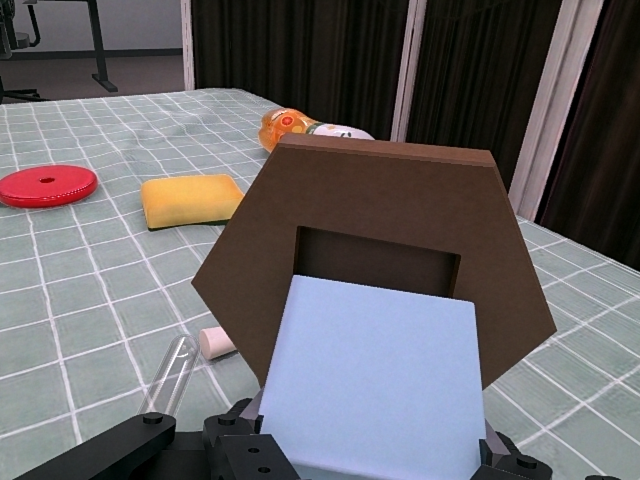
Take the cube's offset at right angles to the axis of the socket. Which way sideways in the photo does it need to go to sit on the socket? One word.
left
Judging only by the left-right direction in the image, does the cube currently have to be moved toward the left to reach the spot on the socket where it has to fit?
Yes
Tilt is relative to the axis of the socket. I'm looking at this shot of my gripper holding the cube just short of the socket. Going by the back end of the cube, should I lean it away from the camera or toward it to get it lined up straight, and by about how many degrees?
Toward the camera, 15.0°
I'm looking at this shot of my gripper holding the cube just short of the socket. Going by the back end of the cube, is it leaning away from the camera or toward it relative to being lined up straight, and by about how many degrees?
Away from the camera, 15.0°
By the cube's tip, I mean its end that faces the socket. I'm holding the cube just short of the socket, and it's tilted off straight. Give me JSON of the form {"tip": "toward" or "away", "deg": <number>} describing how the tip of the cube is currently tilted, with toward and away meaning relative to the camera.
{"tip": "toward", "deg": 15.0}
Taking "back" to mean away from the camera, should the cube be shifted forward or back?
forward
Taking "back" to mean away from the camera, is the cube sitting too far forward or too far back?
too far back
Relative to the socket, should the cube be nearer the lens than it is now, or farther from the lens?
Nearer
